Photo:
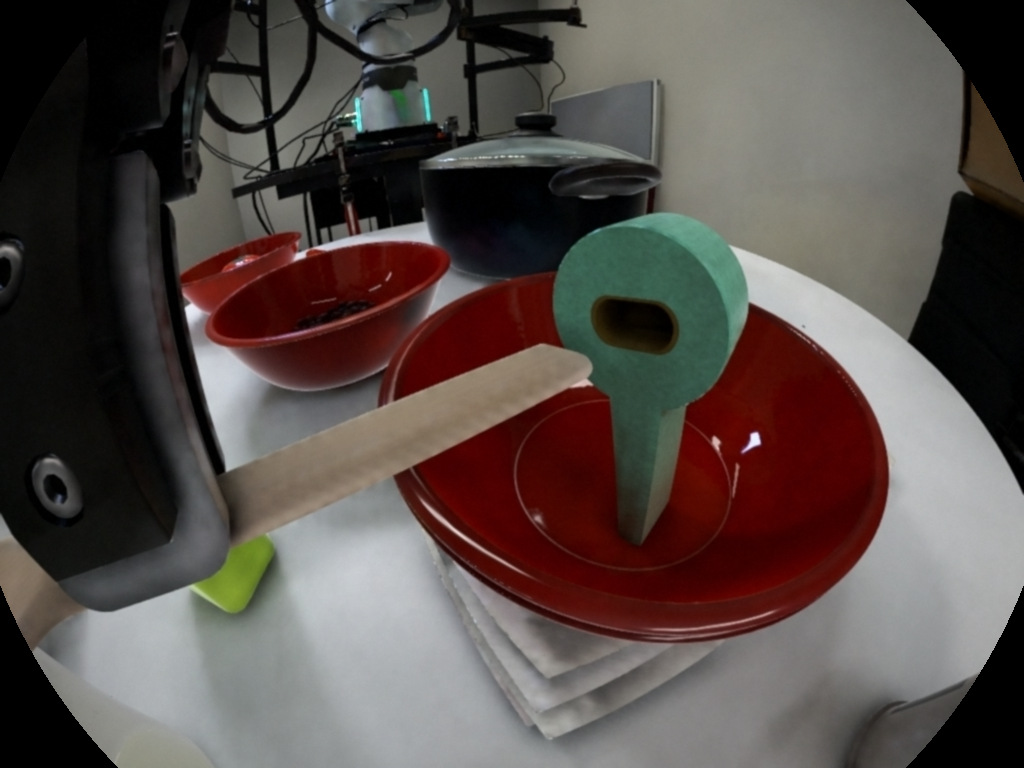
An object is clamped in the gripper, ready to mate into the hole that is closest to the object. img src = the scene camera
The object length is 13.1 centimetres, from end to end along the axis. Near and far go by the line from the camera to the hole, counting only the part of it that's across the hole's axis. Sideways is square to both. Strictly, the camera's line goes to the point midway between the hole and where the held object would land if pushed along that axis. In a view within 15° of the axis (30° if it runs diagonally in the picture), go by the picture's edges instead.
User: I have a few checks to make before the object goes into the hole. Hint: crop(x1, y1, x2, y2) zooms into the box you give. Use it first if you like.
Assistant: crop(280, 190, 710, 620)
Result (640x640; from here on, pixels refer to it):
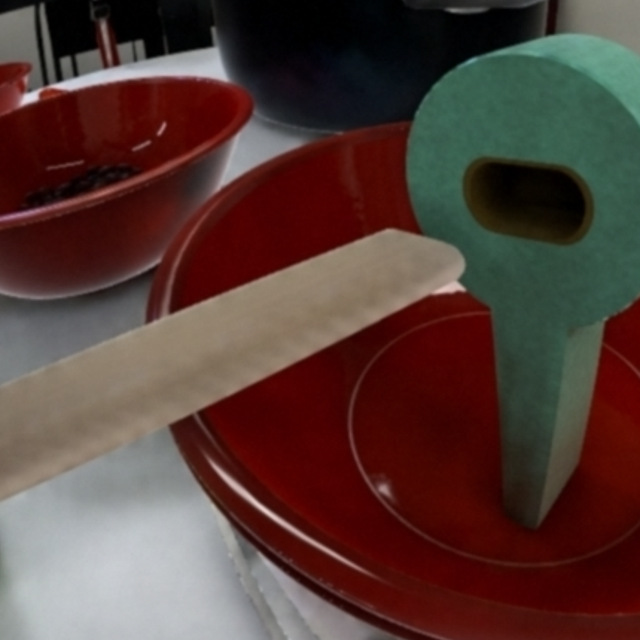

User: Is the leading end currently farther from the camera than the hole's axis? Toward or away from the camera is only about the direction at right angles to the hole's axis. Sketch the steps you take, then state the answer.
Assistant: Leading end at (424, 252), hole at (525, 200)
Gap along the axis ≈ 21.8 mm
Pushed straight in, it lands at (507, 190)
Its miss has a component of 7.4 px farther from the camera
Scale that way ≈ 5.66 px/mm
Offset = 7.4 / 5.66 = 1.3 mm
Answer: yes

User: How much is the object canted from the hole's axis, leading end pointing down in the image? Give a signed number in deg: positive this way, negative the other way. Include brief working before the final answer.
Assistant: Leading end at (424, 252)
30 mm back along its center line: (198, 348)
If it were straight, that would be at (228, 398)
The difference has a component of 57.2 px up in the image
At about 11.42 px/mm, that's 57.2 / 11.42 = 5.0 mm
Its back end leans asin(5.0 / 30) = 10° that way, so its leading end points down in the image
Answer: 10

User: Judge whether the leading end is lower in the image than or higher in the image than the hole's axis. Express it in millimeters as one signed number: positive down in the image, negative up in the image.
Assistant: -2.8

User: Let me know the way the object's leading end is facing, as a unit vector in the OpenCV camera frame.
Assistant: [0.74, -0.32, 0.59]

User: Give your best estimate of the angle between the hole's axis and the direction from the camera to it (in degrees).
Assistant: 33
